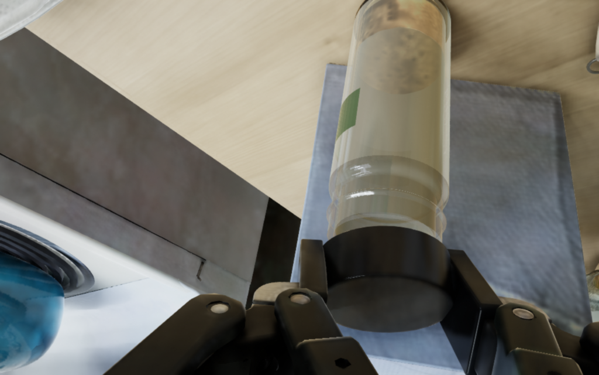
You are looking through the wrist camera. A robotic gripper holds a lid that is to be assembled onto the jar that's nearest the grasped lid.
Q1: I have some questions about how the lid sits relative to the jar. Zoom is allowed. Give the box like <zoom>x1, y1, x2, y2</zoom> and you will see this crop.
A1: <zoom>220, 120, 460, 360</zoom>
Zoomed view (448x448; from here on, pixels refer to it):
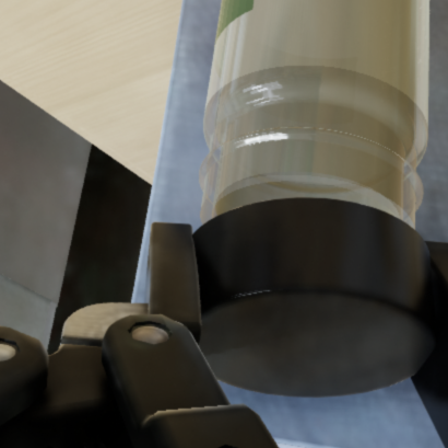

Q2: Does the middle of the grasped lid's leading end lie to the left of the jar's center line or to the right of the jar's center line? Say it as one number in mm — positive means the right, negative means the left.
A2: 0

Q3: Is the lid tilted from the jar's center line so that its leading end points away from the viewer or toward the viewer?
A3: away

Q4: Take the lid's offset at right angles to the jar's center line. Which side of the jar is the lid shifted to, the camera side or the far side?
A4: The far side, 2 mm.

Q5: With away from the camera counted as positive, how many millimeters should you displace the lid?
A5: -2 mm
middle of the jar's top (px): [305, 227]
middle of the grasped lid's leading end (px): [303, 263]
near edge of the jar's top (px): [309, 175]
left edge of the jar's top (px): [199, 218]
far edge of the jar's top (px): [301, 271]
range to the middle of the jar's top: 16.7 cm
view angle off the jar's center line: 64°
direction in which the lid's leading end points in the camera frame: [0.07, -0.79, 0.60]
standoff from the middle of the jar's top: 6 mm
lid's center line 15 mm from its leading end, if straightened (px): [297, 347]
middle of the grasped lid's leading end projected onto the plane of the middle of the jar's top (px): [306, 233]
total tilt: 7°
